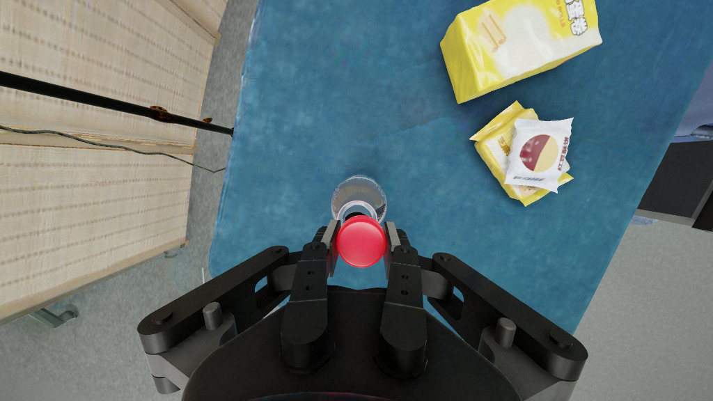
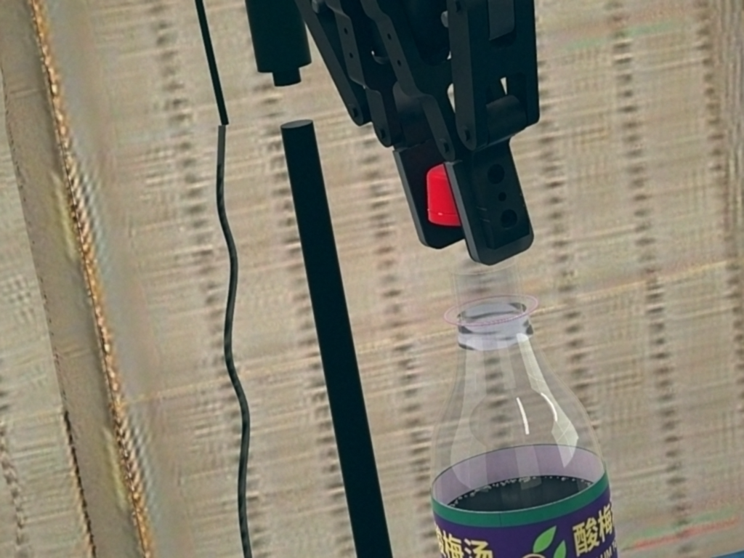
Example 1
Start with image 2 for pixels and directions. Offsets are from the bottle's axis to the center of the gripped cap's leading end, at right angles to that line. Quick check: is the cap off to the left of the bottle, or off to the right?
It's off to the left.
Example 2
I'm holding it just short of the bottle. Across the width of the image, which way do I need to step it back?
To the right.
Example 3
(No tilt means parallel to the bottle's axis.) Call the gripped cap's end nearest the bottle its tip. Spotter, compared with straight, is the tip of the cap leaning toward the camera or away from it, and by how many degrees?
Toward the camera, 3°
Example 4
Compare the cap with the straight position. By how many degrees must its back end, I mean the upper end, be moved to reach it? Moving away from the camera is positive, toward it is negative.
-3°
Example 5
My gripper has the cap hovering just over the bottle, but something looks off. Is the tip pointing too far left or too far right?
Too far left.
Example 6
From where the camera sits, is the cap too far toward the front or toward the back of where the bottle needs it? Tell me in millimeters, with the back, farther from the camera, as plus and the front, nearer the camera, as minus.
-4.5 mm
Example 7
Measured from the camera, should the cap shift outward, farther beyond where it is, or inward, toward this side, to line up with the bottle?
Outward
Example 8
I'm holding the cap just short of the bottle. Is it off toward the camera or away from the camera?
It's off toward the camera.
